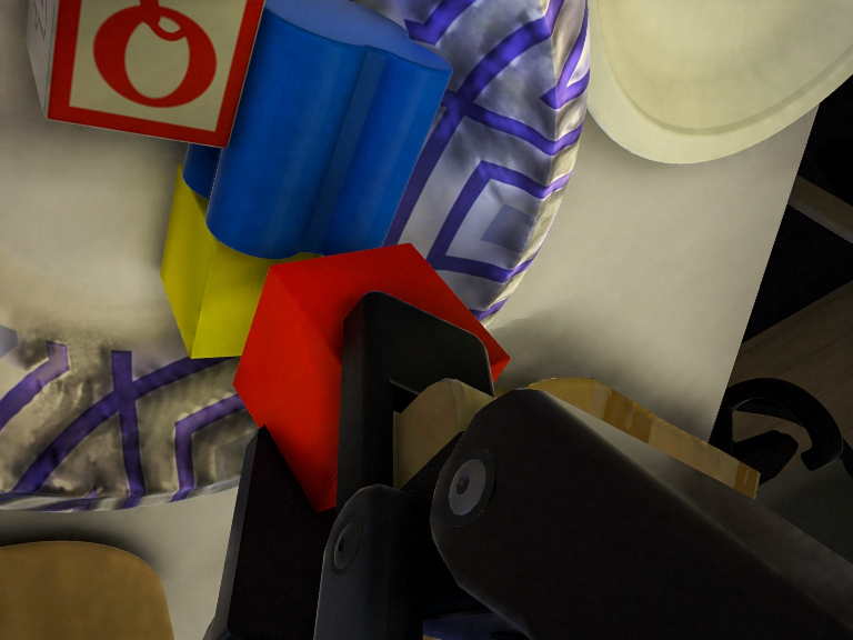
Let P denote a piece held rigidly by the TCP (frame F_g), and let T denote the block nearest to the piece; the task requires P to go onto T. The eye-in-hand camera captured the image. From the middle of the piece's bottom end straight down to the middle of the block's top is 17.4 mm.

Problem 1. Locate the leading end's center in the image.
[321, 312]
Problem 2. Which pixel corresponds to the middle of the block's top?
[273, 302]
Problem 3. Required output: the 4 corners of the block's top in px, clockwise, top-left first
[214, 238], [357, 244], [320, 352], [188, 361]
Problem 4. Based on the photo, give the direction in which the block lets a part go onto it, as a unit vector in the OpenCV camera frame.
[-0.47, -0.62, 0.63]
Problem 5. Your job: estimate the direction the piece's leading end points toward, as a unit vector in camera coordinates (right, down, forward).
[-0.58, -0.70, 0.42]
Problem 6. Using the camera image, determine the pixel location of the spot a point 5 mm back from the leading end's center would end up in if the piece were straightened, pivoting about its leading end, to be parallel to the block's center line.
[332, 330]
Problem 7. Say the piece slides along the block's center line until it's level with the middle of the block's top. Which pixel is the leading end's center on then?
[288, 257]
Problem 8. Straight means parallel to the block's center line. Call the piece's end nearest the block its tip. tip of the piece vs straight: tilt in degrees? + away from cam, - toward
-13°
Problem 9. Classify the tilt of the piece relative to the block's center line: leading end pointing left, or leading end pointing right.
Left
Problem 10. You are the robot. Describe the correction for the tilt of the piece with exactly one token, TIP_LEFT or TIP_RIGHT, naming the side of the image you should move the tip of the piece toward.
TIP_RIGHT
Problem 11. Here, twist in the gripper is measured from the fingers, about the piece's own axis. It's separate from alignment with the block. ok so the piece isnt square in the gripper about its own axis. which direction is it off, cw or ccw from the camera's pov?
ccw
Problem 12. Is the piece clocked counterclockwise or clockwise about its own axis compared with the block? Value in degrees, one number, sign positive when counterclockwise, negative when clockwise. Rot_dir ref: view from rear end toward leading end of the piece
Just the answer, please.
3
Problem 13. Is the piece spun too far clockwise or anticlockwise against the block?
anticlockwise
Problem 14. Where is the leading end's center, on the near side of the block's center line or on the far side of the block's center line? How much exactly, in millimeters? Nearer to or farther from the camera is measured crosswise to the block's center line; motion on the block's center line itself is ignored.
8.6 mm to the near side
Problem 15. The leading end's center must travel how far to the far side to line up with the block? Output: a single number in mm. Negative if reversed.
8.6
